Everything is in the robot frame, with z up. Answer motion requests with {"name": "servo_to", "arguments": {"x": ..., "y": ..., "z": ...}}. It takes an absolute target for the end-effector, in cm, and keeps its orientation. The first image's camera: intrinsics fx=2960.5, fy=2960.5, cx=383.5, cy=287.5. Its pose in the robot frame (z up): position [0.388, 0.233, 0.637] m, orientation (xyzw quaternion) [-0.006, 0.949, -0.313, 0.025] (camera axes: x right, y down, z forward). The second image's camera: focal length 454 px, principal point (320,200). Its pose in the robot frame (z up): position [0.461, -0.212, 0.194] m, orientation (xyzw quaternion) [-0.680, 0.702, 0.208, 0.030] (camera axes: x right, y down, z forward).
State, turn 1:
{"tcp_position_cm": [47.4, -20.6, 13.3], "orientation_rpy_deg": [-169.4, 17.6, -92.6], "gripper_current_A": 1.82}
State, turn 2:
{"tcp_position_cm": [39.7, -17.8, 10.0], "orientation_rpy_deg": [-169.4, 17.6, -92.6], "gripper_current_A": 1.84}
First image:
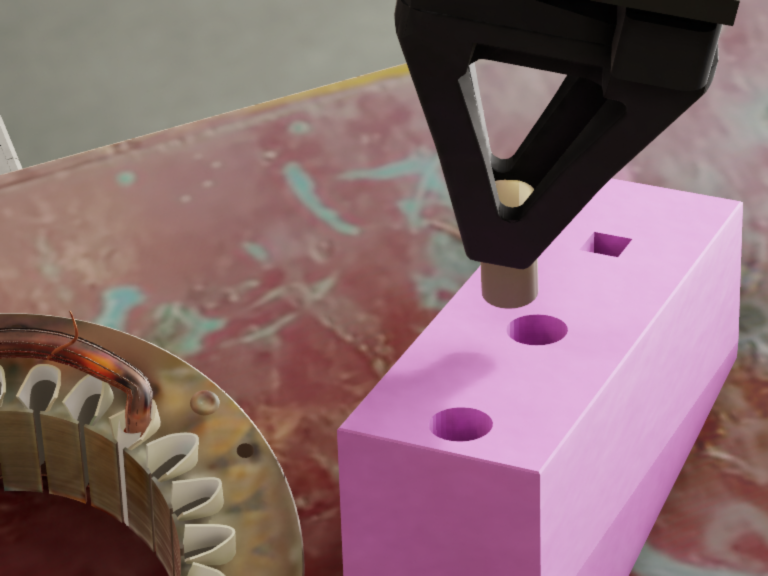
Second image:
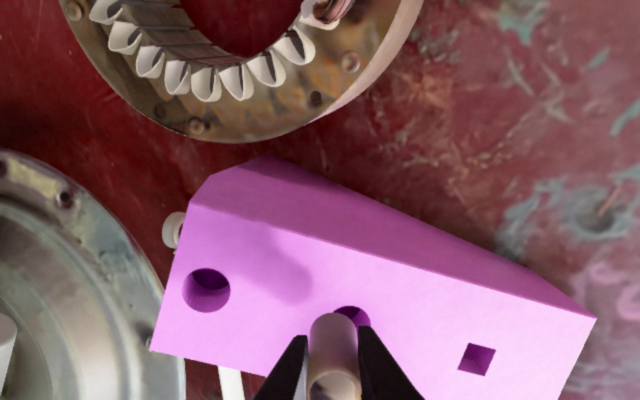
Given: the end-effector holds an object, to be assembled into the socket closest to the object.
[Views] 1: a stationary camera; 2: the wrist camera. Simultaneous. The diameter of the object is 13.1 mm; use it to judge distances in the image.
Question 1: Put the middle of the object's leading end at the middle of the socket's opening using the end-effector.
{"name": "servo_to", "arguments": {"x": 39.1, "y": -17.8, "z": 8.5}}
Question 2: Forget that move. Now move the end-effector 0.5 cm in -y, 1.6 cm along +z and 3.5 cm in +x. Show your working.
Now at [39.7, -17.8, 10.0]
Move by [3.5, -0.5, 1.6]
x: 39.7 + 3.5 = 43.2
y: -17.8 - 0.5 = -18.3
z: 10.0 + 1.6 = 11.6
Final answer: {"name": "servo_to", "arguments": {"x": 43.2, "y": -18.3, "z": 11.6}}
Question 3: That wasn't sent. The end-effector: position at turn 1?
[47.4, -20.6, 13.3]
